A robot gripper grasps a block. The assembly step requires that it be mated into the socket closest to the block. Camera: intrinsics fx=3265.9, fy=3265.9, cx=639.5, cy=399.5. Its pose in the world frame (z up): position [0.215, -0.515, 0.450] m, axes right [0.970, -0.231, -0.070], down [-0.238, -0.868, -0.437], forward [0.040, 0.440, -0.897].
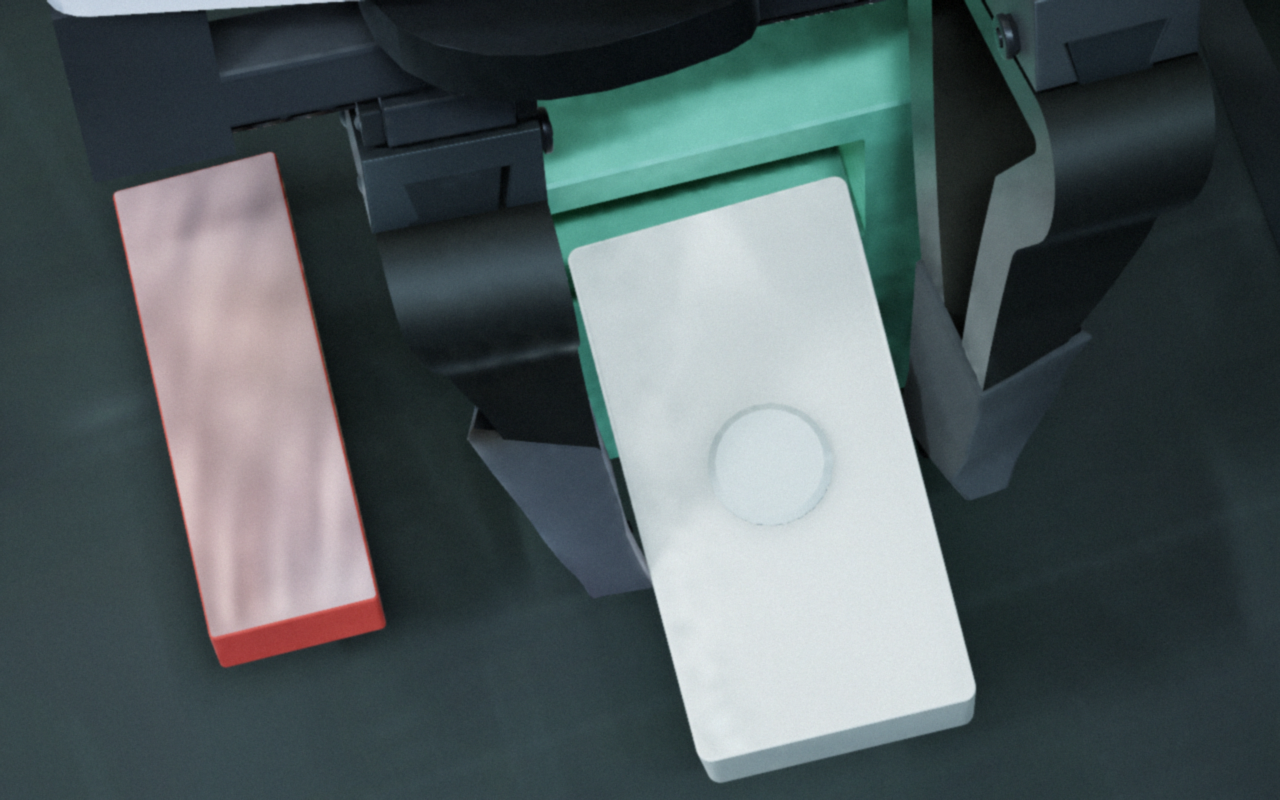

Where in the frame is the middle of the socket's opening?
[712, 225]
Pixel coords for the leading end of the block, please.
[711, 230]
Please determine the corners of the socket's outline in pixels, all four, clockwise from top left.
[549, 214], [864, 138], [865, 235], [567, 307]
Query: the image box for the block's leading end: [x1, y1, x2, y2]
[569, 172, 847, 284]
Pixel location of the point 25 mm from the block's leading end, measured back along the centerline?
[754, 406]
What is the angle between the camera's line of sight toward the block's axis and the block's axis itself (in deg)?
73 deg
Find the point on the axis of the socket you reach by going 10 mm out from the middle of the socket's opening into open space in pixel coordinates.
[730, 288]
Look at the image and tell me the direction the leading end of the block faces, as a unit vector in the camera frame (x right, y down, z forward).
[-0.22, -0.94, 0.25]
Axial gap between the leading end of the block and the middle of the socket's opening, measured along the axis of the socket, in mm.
2 mm
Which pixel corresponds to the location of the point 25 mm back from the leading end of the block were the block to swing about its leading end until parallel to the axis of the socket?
[757, 392]
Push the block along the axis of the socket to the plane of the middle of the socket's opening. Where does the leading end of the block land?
[707, 215]
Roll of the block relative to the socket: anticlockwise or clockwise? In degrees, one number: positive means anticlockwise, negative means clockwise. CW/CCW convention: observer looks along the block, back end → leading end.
4
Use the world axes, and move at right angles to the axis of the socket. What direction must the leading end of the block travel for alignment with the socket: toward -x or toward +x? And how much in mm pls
+x, 1 mm
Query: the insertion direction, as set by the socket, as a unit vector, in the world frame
[0.00, 1.00, 0.00]
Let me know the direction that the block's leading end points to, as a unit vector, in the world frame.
[0.02, 0.98, 0.20]
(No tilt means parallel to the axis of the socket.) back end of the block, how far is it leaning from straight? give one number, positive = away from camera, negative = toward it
+12°
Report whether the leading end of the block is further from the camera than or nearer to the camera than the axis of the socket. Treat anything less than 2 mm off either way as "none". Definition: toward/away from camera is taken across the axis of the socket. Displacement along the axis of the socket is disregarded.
nearer
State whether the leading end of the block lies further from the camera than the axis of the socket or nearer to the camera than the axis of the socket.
nearer
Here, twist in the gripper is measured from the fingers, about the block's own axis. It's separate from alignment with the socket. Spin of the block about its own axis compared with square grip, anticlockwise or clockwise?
anticlockwise
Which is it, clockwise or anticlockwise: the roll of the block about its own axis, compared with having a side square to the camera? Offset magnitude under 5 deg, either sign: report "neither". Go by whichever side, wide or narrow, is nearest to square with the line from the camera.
neither
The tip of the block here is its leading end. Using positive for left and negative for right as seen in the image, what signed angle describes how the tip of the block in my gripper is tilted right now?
-2°
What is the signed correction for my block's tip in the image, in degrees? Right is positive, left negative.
-2°
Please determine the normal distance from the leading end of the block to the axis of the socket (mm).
3 mm
